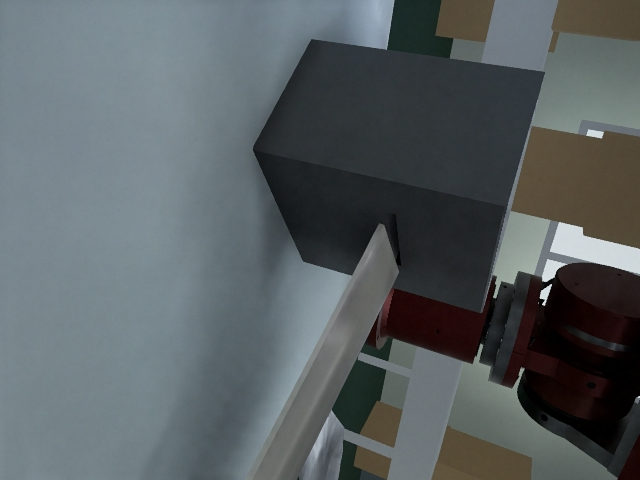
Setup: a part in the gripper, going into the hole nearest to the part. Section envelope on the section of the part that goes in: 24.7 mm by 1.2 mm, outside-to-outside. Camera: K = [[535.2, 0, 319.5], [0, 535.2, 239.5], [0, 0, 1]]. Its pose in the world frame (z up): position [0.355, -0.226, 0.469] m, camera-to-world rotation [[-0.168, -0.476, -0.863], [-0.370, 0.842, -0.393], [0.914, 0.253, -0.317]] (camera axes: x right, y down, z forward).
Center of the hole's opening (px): (394, 241)
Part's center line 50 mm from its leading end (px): (290, 447)
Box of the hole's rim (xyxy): [387, 212, 401, 265]
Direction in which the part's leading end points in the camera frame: [0.46, -0.81, 0.37]
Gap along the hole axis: 1 mm
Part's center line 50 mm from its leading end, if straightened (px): (312, 457)
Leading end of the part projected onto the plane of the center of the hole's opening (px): (392, 243)
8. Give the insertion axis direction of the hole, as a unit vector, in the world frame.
[0.00, -1.00, 0.00]
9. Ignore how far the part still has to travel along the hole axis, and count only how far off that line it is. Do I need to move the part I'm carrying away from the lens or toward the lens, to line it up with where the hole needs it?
I need to move it toward the lens.
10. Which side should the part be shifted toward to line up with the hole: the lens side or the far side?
the lens side
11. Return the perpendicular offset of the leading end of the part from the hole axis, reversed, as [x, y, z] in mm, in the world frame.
[1.7, 0.0, 0.7]
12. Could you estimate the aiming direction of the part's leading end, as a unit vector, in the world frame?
[-0.01, -1.00, 0.10]
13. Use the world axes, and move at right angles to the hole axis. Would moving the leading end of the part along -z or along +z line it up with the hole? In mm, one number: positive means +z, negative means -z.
1
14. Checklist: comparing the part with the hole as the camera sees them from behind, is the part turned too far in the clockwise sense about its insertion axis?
No
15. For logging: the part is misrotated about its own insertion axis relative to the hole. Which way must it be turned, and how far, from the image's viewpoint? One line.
clockwise 4 degrees
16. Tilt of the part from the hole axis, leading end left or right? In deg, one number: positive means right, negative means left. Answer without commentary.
6
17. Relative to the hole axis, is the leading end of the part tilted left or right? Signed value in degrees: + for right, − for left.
6
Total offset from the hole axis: 2 mm
